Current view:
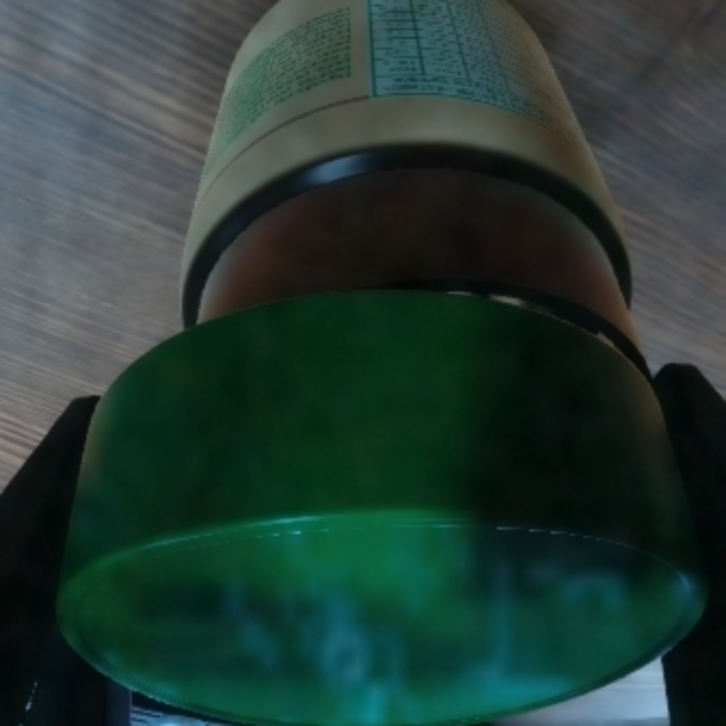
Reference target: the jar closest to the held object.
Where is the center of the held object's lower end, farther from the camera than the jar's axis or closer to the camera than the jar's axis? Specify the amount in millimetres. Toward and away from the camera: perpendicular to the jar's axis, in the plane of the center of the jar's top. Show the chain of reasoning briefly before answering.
Leading end at (377, 492), jar at (420, 452)
Gap along the axis ≈ 7.4 mm
Pushed straight on, it lands at (375, 440)
Its miss has a component of 15.5 px closer to the camera
Scale that way ≈ 4.57 px/mm
Offset = 15.5 / 4.57 = 3.4 mm
So: 3.4 mm closer
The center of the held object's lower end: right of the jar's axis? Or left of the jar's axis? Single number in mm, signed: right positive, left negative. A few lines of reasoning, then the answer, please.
Leading end at (377, 492), jar at (420, 452)
Gap along the axis ≈ 7.4 mm
Pushed straight on, it lands at (375, 440)
Its miss has a component of 44.5 px left
Scale that way ≈ 8.24 px/mm
Offset = 44.5 / 8.24 = 5.4 mm
So: -5.4
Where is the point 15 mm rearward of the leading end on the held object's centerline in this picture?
(383, 612)
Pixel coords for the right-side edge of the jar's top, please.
(651, 427)
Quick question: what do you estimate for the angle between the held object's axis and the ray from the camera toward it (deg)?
59
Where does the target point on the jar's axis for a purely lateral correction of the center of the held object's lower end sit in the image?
(425, 503)
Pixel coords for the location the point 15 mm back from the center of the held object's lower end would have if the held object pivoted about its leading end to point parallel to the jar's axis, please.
(384, 611)
